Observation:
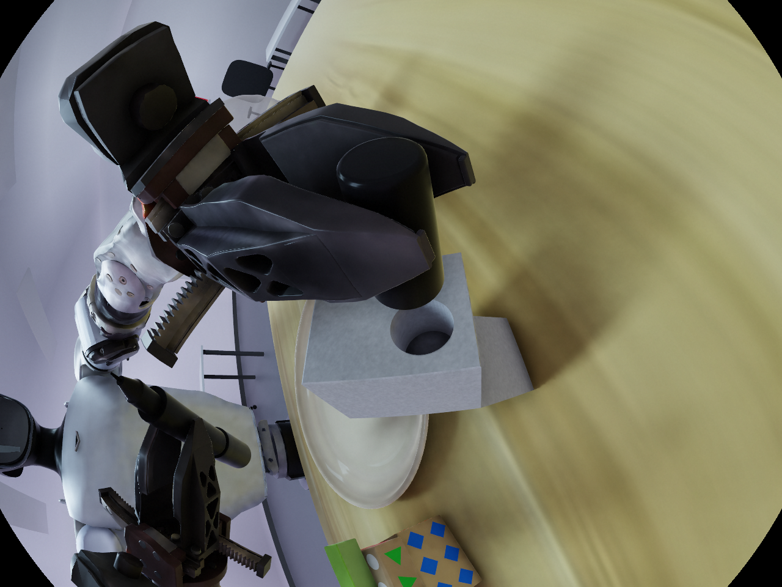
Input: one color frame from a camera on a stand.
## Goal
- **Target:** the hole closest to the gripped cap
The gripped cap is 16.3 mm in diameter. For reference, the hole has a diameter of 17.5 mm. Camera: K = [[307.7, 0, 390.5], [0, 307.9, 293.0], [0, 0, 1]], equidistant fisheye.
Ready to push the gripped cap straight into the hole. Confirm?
Not yet. Swing the gripped cap's tail end 4 degrees left and 5 degrees to the far side, pivoting on its leading end. Then slide it straight in.
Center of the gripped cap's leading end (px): (406, 278)
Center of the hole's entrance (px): (421, 325)
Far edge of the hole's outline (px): (413, 301)
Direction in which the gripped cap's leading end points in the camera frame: [0.17, 0.55, 0.82]
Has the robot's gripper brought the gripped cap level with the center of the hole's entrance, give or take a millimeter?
No
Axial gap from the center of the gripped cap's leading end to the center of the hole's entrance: 19.8 mm
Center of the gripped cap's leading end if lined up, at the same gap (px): (405, 279)
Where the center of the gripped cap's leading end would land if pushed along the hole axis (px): (422, 324)
